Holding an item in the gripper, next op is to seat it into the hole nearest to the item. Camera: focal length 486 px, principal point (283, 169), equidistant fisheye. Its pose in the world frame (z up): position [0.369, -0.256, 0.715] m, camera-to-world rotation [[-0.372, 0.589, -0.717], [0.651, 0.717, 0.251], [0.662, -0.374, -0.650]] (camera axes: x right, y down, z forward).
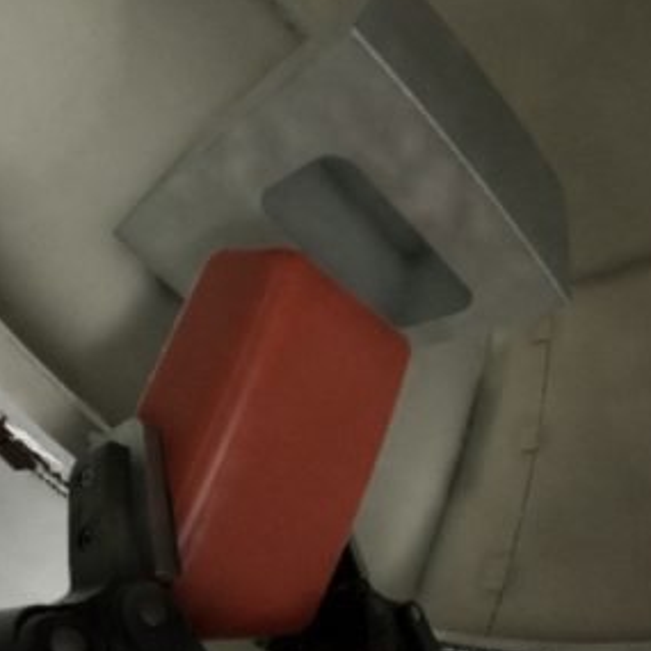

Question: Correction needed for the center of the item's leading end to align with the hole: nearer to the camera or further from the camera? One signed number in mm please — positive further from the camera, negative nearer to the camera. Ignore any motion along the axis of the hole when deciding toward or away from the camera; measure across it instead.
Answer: -8.5

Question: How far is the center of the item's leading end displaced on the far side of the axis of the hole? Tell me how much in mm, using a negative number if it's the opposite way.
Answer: 8.5

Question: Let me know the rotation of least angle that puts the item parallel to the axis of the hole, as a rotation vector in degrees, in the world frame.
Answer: [0, -13, -13]

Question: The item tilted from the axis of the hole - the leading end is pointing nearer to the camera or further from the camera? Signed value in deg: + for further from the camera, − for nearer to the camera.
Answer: -18

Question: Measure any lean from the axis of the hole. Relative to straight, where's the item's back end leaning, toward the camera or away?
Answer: It's leaning away from the camera.

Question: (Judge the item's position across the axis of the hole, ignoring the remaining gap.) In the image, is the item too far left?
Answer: Yes

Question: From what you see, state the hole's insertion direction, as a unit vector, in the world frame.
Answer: [-1.00, 0.00, 0.00]

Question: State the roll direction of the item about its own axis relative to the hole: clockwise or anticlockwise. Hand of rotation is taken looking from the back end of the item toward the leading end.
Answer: clockwise

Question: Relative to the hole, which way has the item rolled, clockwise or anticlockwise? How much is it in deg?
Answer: 13° clockwise

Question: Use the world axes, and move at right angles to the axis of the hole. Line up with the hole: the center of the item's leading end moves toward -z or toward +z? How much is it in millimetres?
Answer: 11.7 mm +z

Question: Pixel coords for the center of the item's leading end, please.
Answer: (323, 292)

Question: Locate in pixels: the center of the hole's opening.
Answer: (369, 254)

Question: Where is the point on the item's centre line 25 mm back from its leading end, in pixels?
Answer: (292, 374)

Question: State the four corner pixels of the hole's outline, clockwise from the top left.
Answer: (249, 200), (336, 143), (482, 304), (390, 332)

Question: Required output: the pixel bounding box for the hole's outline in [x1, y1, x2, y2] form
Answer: [249, 143, 482, 332]

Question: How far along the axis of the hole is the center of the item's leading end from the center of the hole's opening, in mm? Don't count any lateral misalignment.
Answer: 12.1 mm

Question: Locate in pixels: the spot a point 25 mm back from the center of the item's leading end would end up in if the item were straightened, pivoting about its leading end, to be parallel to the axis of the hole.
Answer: (290, 365)

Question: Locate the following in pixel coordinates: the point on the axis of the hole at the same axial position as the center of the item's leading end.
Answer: (357, 286)

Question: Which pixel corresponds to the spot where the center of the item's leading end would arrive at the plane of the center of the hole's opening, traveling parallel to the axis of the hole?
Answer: (336, 262)
